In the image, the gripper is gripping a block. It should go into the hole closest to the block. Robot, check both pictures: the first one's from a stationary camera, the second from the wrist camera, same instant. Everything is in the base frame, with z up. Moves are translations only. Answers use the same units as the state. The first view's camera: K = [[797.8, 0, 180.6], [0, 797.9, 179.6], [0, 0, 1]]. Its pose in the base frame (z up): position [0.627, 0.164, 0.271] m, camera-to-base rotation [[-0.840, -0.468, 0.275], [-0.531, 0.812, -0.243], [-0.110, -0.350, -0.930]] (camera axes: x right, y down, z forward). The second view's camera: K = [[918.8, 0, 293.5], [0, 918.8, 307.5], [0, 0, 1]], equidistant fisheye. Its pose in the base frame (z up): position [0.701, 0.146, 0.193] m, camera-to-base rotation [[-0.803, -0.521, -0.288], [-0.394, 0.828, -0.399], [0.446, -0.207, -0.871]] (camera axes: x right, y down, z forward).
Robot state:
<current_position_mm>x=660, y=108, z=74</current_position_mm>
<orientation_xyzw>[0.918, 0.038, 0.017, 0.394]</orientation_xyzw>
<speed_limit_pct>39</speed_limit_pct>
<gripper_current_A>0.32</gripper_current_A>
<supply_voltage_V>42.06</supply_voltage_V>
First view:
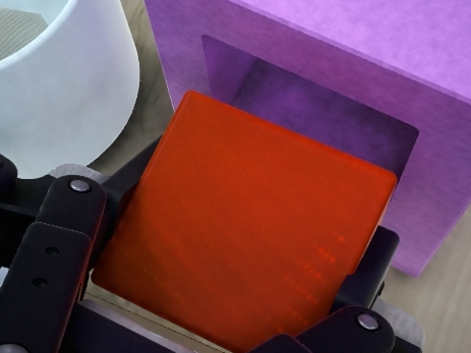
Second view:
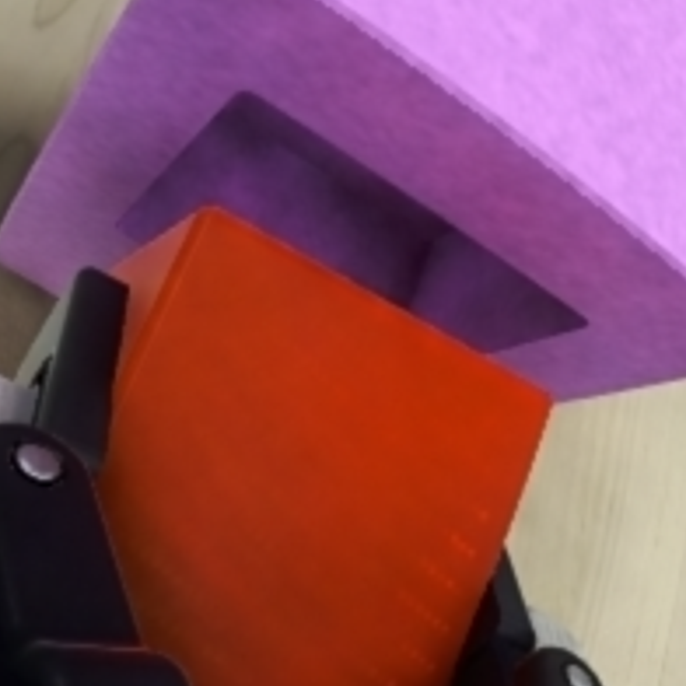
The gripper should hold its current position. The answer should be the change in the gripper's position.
x=0, y=0, z=0
